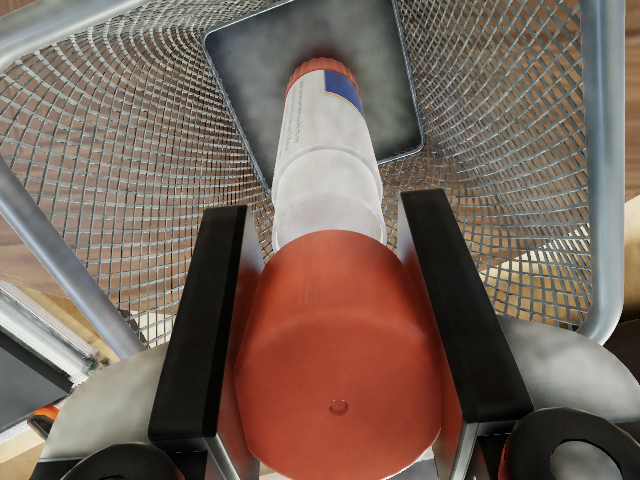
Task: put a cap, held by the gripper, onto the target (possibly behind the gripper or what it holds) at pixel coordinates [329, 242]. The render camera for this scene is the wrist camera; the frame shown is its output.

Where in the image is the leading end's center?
[334, 303]
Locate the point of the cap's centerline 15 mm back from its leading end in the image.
[336, 354]
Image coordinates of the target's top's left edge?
[271, 245]
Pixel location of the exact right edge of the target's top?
[387, 239]
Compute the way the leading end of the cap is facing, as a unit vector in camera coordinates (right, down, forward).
[0.01, -0.35, 0.94]
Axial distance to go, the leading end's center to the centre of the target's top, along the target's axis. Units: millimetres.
17.5 mm
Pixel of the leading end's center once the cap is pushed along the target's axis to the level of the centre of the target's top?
[330, 244]
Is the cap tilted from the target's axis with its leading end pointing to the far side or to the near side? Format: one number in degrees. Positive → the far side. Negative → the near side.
13.7
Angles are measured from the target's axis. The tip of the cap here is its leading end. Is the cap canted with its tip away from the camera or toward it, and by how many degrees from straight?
Tip away from the camera, 13.7°
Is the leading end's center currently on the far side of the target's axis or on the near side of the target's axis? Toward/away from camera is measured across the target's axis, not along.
Far side
